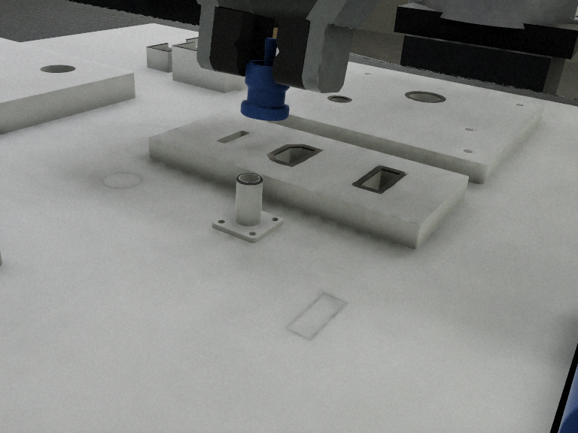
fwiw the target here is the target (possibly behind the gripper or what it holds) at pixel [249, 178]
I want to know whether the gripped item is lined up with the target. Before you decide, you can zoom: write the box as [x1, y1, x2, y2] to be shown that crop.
[130, 0, 350, 220]
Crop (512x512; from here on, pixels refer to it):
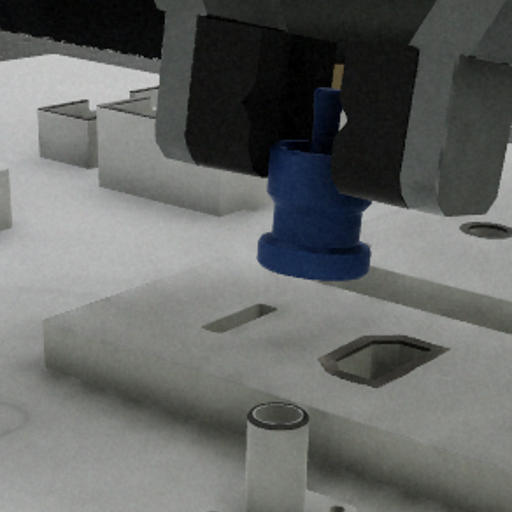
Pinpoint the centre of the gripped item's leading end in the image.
(312,267)
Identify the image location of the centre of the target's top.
(278,413)
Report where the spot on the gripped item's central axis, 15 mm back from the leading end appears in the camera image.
(324,149)
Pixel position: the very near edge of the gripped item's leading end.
(313,280)
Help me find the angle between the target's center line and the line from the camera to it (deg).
66
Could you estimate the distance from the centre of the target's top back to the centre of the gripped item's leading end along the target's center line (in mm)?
20.2
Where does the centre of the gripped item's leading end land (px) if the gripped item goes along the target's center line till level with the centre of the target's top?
(306,411)
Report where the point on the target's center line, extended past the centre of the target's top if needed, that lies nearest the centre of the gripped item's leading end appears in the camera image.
(282,269)
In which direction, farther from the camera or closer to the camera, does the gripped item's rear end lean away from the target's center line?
Farther
